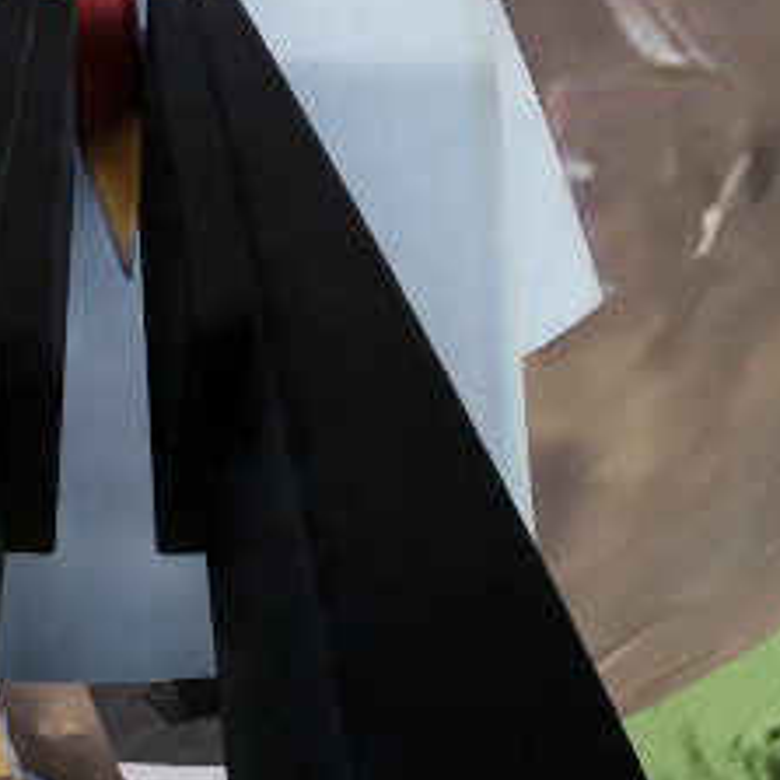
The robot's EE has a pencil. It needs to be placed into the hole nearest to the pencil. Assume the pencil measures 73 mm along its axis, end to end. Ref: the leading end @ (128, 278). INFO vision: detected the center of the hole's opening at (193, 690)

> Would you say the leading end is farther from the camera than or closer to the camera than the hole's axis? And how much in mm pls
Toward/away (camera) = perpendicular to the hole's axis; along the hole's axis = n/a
closer, 3.2 mm
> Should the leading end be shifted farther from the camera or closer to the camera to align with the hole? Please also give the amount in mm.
farther, 3.2 mm
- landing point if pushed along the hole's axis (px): (235, 696)
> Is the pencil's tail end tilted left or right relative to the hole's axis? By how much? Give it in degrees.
right, 6°
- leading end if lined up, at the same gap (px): (70, 277)
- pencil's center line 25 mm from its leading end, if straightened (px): (72, 38)
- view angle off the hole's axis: 33°
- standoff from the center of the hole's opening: 78.2 mm
